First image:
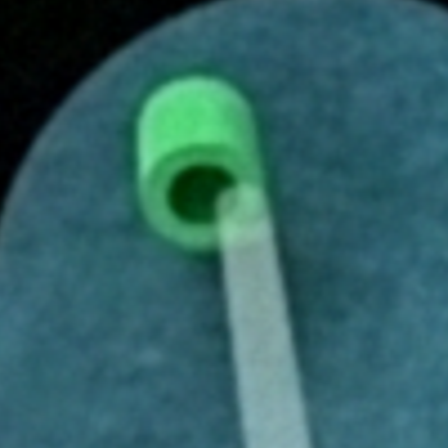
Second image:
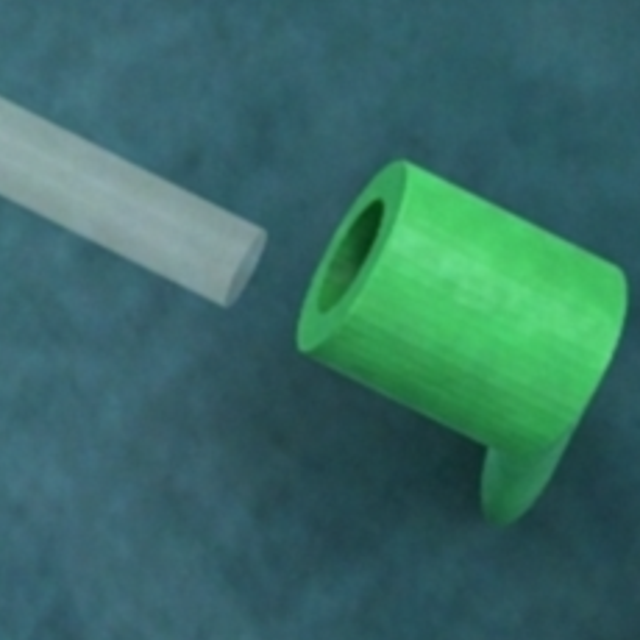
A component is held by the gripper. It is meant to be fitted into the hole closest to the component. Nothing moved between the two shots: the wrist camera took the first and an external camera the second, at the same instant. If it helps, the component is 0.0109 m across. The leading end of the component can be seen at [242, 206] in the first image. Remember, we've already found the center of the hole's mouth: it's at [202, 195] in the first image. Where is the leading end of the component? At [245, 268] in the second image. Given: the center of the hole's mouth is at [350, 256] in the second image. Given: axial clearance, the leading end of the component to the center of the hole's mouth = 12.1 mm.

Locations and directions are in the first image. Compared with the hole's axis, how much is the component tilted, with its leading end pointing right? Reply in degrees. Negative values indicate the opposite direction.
0

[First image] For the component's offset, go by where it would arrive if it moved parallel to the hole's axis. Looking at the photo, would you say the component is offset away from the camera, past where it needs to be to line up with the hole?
No

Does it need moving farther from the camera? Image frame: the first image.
Yes.
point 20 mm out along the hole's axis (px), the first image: [208, 245]
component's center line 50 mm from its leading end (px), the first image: [264, 356]
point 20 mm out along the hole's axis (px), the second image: [211, 186]
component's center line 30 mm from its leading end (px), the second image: [32, 161]
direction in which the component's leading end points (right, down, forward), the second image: [0.89, 0.45, 0.02]
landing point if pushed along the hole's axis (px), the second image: [331, 312]
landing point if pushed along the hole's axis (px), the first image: [237, 176]
